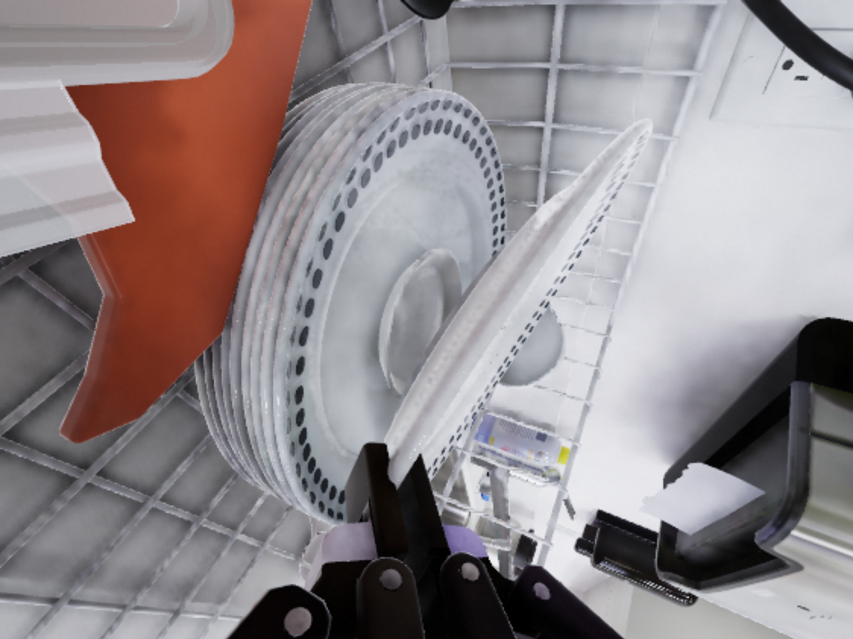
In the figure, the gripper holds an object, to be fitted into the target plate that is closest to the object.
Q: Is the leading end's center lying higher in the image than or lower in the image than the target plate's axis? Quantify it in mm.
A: higher, 0.6 mm
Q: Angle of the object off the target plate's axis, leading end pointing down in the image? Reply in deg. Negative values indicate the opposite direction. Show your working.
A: Leading end at (465, 338)
20 mm back along its center line: (492, 356)
If it were straight, that would be at (496, 347)
The difference has a component of 9.8 px down in the image
At about 1.7 px/mm, that's 9.8 / 1.7 = 5.8 mm
Its tail end leans asin(5.8 / 20) = 17° that way, so its leading end points up in the image
Answer: -17
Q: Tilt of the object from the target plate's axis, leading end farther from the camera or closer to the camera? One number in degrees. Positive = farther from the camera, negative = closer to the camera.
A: -9
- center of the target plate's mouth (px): (437, 331)
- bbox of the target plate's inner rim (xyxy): [286, 102, 504, 520]
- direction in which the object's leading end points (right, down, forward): [-0.82, -0.55, 0.12]
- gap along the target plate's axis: 28.5 mm
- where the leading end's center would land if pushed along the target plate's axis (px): (423, 326)
